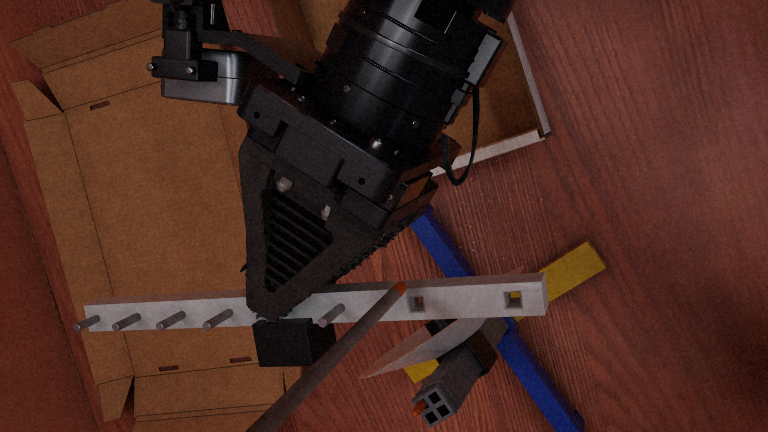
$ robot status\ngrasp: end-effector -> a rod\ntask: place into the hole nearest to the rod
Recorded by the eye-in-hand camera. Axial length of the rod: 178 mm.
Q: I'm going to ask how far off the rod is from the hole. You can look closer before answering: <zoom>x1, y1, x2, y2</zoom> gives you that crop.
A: <zoom>350, 240, 450, 340</zoom>
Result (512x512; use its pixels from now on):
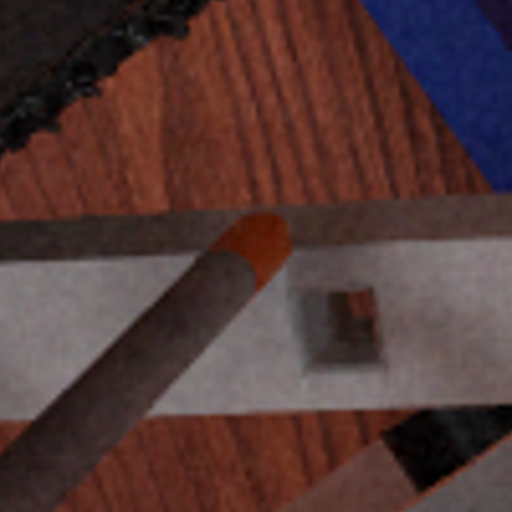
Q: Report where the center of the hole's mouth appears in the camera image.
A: (337, 329)
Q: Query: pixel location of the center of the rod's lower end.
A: (274, 229)
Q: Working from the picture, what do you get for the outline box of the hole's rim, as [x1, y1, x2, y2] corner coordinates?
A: [294, 289, 380, 369]
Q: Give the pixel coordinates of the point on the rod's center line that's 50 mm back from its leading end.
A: (69, 439)
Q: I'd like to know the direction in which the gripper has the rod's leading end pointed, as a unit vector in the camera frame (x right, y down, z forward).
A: [0.30, -0.19, 0.93]
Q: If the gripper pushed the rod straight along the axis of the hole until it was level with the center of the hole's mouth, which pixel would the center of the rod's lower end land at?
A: (277, 226)
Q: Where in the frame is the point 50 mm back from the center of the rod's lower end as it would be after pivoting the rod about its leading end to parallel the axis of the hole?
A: (57, 420)
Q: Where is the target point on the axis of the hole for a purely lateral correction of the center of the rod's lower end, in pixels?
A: (334, 332)
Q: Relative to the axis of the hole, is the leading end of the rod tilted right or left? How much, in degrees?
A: left, 1°
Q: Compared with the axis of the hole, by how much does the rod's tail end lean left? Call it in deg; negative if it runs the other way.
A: -1
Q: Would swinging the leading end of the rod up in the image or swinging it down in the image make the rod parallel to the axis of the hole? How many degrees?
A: down, 1°
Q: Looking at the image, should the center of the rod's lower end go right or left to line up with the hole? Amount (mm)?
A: right, 5 mm
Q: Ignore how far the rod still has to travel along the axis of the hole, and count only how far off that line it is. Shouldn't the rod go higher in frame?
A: No
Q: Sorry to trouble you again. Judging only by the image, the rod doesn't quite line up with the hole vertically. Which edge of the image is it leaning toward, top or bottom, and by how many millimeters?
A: Top, 8 mm
